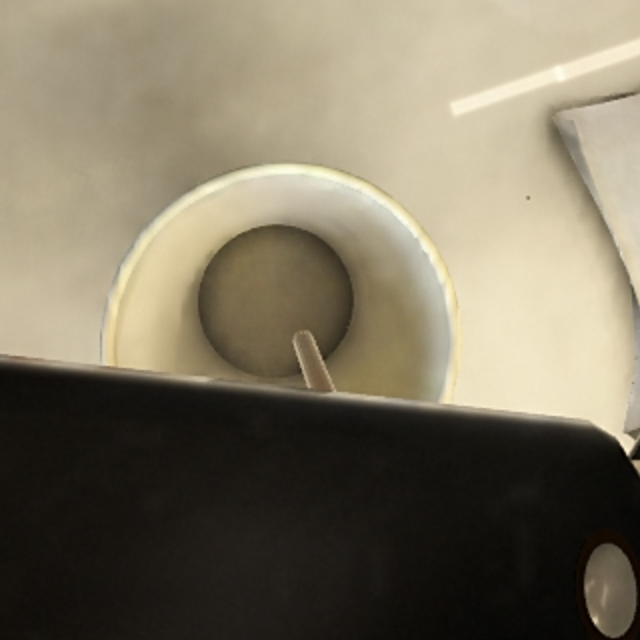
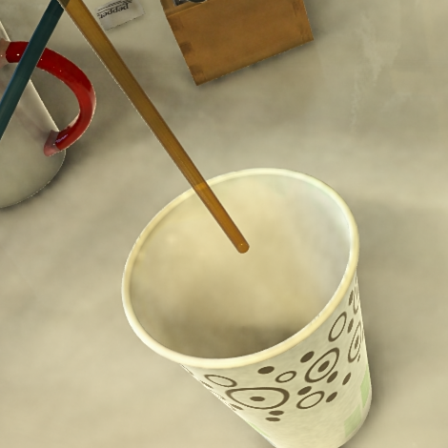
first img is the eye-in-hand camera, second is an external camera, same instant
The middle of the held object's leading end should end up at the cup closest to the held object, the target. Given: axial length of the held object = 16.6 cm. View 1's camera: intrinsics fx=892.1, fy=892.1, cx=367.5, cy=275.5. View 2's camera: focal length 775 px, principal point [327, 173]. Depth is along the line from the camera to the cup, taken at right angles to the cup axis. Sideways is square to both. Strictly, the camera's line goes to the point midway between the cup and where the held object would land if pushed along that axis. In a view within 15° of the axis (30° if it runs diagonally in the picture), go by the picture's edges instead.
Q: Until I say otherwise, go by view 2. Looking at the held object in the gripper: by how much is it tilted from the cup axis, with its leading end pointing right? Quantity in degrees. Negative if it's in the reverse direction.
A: +5
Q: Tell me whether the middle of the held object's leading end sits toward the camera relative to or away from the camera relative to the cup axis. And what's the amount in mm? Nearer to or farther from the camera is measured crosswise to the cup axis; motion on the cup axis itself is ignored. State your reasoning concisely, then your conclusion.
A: Leading end at [243, 248], cup at [238, 255]
Gap along the axis ≈ 5.7 mm
Pushed straight in, it lands at [248, 257]
Its miss has a component of 6.7 px toward the camera
Scale that way ≈ 2.09 px/mm
Offset = 6.7 / 2.09 = 3.2 mm
=> Toward, 3.2 mm
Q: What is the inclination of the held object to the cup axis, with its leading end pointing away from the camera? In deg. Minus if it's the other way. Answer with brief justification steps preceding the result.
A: Leading end at [243, 248]
50 mm back along its center line: [188, 169]
If it were straight, that would be at [197, 154]
The difference has a component of 8.6 px toward the camera
At about 2.15 px/mm, that's 8.6 / 2.15 = 4.0 mm
Its rear end leans asin(4.0 / 50) = 5° that way, so its leading end points away from the camera
=> +5
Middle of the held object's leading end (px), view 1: [302, 338]
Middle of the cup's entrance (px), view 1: [284, 342]
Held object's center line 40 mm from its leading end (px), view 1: [320, 386]
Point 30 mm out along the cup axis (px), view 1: [289, 359]
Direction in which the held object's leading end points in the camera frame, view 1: [-0.16, -0.17, 0.97]
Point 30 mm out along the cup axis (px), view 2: [212, 203]
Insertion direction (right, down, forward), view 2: [0.21, 0.66, 0.72]
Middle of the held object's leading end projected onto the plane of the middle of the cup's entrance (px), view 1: [301, 335]
